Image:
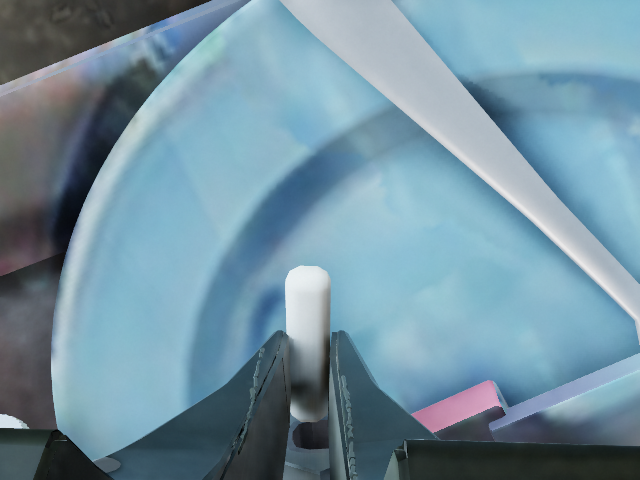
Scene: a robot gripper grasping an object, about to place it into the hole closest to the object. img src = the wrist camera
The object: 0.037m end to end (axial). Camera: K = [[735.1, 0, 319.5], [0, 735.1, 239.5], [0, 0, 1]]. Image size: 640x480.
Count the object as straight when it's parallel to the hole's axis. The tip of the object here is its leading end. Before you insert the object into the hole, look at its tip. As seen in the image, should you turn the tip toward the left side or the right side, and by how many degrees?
The right side, 4 degrees

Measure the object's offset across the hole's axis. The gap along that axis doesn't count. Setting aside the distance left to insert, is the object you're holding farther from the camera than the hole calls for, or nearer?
Farther

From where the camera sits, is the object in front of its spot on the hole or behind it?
behind

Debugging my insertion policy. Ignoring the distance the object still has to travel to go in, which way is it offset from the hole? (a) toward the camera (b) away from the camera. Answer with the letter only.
b

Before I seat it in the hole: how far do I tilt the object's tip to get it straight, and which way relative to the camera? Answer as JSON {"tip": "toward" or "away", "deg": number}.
{"tip": "toward", "deg": 15}

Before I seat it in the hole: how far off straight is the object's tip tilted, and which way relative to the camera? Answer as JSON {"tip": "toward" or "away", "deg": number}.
{"tip": "away", "deg": 15}

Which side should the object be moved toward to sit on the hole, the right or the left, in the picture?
right

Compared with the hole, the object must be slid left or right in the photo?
Right
